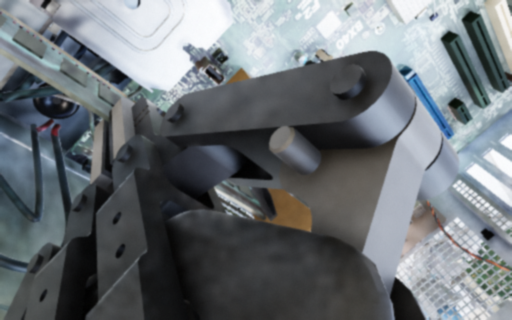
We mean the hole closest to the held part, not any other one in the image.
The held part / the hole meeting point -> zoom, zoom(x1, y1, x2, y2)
zoom(80, 30, 360, 310)
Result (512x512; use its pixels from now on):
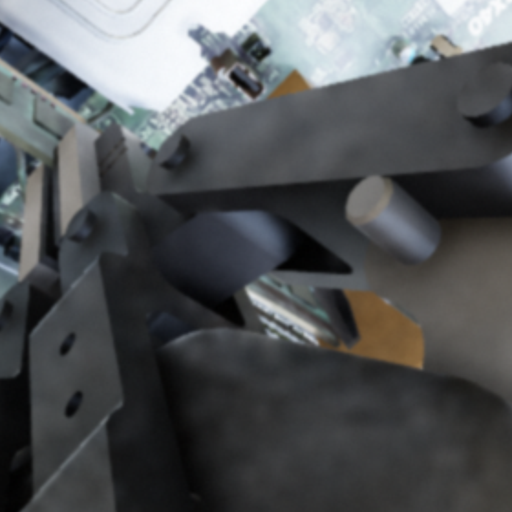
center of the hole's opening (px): [329, 297]
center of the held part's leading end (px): [320, 308]
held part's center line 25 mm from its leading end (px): [252, 262]
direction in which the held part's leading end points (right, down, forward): [0.65, 0.49, 0.57]
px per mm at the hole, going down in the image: 3.8
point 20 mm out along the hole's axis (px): [278, 262]
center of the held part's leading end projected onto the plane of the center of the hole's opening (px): [327, 312]
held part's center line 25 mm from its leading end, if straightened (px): [254, 263]
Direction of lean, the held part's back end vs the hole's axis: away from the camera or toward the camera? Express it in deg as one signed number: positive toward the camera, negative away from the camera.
-2
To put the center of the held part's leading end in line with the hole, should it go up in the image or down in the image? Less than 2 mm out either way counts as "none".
up
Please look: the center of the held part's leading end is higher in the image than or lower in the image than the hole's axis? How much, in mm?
lower, 3.7 mm
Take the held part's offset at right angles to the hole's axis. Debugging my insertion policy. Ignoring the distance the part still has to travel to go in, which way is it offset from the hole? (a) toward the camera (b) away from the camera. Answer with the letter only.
a
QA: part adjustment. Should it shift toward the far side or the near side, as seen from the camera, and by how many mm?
Far side, 2.7 mm
